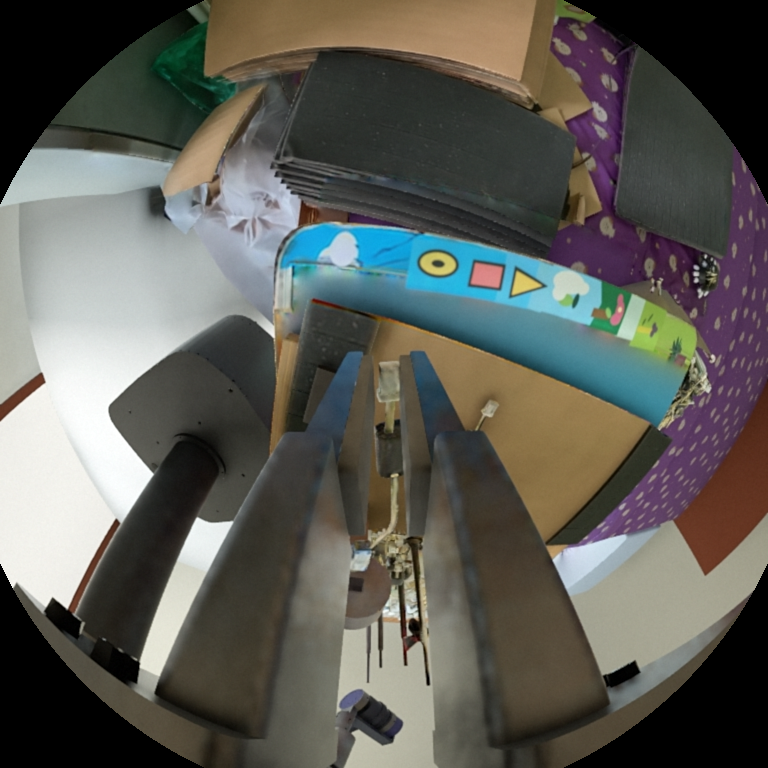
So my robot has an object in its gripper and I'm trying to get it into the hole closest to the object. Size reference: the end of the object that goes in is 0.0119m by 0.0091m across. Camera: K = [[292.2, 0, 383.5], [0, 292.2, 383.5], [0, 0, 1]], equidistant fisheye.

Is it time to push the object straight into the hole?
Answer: Not yet. Turn the object 16° clockwise, as seen from its tail end. Shift the object 3.4 mm closer to the camera. Then guide it straight in.
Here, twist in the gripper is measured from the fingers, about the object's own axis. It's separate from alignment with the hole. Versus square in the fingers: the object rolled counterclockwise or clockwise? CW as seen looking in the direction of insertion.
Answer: Counterclockwise
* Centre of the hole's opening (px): (353, 584)
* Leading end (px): (356, 565)
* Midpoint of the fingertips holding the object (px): (386, 381)
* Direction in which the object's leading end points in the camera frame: [-0.16, 0.86, 0.49]
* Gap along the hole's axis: 27.1 mm
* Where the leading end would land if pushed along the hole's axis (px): (354, 580)
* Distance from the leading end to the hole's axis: 3.4 mm
